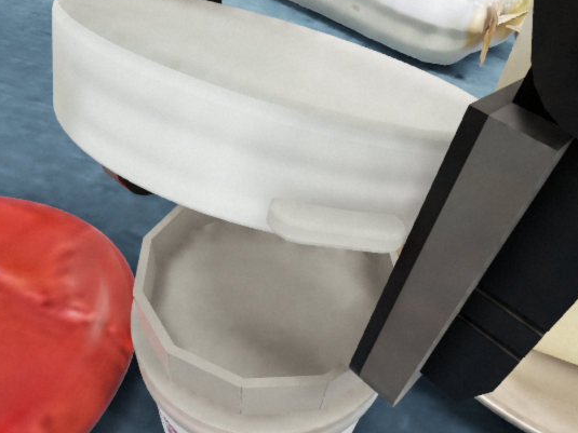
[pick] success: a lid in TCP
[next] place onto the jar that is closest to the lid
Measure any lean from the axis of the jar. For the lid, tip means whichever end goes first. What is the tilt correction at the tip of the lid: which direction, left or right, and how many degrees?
Right, 8°
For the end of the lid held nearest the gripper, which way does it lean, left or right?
right
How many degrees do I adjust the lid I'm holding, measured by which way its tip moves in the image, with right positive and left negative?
8°
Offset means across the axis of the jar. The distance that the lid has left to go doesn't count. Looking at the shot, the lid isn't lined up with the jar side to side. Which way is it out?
Left
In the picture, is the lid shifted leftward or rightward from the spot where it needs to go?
It's shifted leftward.
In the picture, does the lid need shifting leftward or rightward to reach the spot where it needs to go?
It needs shifting rightward.
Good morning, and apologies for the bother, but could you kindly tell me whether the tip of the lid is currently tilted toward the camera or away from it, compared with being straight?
Toward
